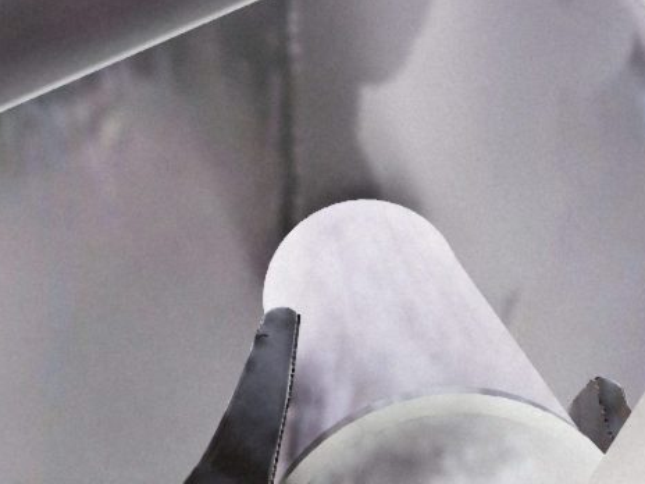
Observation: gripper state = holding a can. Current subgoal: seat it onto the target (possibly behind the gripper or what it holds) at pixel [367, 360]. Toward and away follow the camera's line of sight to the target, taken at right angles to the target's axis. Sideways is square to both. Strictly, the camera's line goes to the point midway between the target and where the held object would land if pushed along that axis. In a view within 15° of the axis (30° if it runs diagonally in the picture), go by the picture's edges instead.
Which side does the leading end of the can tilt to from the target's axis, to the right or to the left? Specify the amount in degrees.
Right, 4 degrees
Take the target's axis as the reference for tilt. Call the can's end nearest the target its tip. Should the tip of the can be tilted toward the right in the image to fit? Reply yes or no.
no
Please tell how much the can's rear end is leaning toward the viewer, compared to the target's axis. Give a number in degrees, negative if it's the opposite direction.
0
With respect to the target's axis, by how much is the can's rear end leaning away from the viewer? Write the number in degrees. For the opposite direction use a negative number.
0
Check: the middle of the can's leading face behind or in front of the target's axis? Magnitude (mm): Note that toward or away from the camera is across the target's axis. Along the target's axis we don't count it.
In front, 22.8 mm
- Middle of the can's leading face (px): (363, 295)
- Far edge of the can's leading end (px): (404, 378)
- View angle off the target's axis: 22 degrees
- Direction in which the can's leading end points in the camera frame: [-0.09, -0.16, 0.98]
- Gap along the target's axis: 15.0 mm
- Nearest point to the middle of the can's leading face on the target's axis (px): (376, 380)
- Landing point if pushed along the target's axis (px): (354, 280)
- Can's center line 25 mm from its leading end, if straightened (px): (379, 325)
